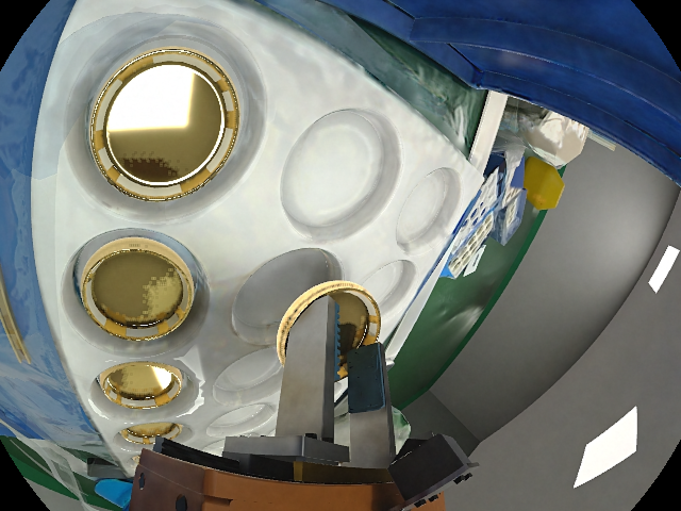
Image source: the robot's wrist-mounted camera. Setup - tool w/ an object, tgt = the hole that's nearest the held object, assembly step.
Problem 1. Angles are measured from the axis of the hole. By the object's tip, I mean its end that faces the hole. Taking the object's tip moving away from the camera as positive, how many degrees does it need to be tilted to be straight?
-21°
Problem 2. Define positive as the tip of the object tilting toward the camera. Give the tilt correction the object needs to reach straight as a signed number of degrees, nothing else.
21
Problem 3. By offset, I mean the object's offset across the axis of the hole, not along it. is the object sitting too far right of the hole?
yes
